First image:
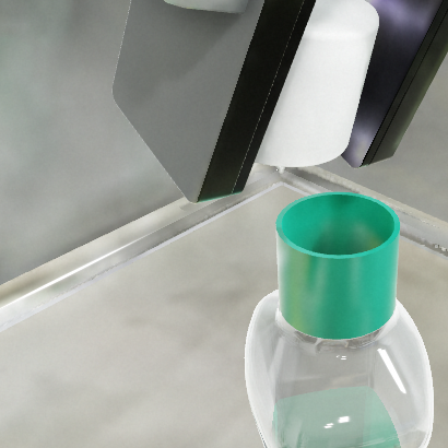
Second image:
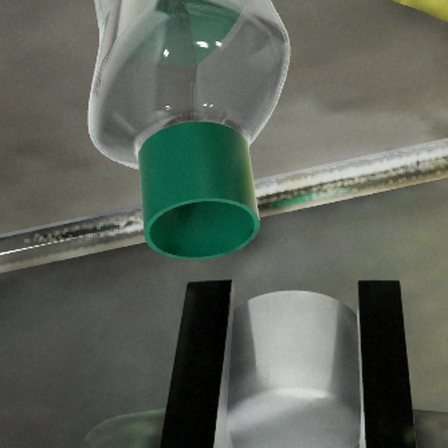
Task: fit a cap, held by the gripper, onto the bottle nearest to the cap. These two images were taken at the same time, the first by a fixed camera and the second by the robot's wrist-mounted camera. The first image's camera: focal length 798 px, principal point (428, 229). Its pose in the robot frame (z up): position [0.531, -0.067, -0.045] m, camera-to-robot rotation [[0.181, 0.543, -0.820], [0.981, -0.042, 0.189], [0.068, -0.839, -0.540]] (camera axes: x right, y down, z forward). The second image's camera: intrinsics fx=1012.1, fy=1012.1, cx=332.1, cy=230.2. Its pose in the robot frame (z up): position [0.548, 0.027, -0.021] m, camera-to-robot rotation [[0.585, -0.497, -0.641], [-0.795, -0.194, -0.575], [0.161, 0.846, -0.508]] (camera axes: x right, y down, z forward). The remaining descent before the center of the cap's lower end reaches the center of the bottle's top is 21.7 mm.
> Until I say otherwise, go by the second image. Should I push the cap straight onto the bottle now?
No. Tilt the cap's rear end 7° right and 10° to the far side, pivoting on its leading end. Move the cap 12.7 mm left. Then guide it straight on.
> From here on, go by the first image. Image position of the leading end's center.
(267, 121)
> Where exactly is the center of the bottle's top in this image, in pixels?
(338, 222)
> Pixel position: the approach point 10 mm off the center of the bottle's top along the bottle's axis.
(338, 169)
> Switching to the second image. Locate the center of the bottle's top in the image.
(202, 230)
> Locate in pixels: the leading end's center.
(292, 332)
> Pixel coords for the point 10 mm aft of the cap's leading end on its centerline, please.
(292, 383)
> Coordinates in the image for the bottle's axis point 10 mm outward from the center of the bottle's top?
(208, 280)
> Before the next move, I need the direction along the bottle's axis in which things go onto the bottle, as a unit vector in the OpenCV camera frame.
[-0.16, -0.85, 0.51]
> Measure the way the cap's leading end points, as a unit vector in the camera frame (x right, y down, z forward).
[-0.03, -0.75, 0.66]
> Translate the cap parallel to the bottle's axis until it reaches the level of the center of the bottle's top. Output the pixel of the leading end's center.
(274, 221)
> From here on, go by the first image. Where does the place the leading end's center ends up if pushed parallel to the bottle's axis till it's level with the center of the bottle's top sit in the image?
(273, 250)
